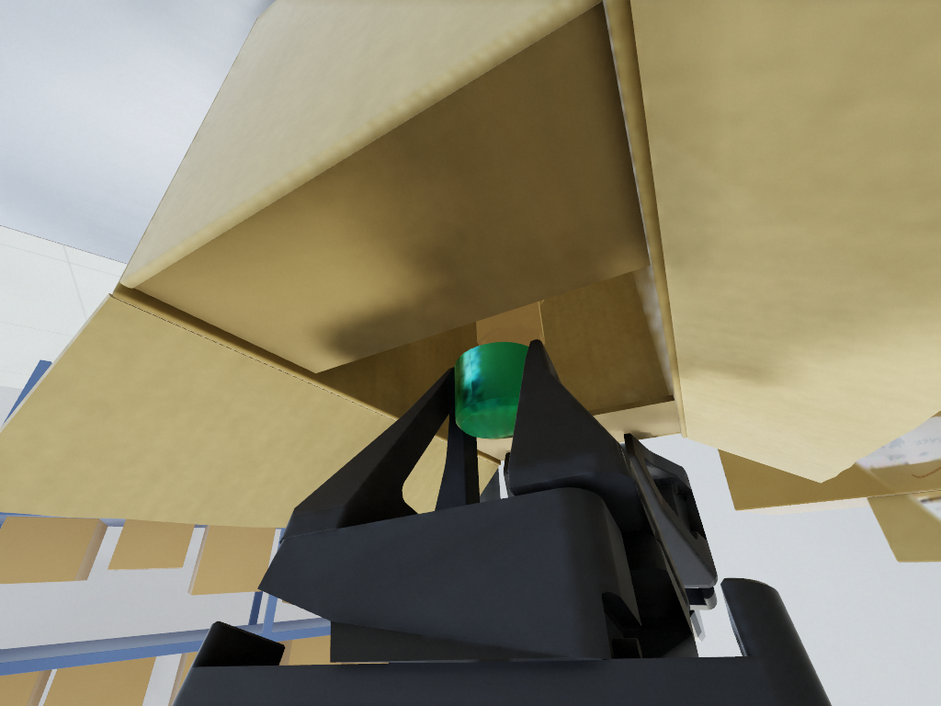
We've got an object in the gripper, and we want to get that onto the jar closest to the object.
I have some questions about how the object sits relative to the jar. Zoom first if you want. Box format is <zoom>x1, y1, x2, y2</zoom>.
<zoom>410, 280, 580, 450</zoom>
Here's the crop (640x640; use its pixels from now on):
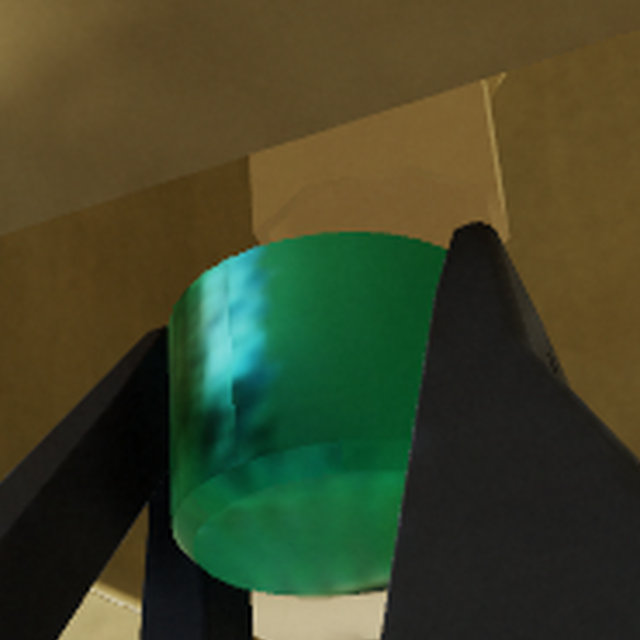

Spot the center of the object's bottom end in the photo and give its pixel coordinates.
[329, 323]

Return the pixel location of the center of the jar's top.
[382, 236]

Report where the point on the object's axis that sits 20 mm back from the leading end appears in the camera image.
[350, 509]

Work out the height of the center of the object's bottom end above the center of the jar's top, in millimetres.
10.4 mm

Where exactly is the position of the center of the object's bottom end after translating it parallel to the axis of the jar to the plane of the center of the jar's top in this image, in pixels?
[322, 233]

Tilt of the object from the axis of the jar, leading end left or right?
left

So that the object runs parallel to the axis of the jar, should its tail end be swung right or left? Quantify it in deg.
left, 2°

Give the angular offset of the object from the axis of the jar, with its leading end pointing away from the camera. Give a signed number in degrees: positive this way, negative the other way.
+5
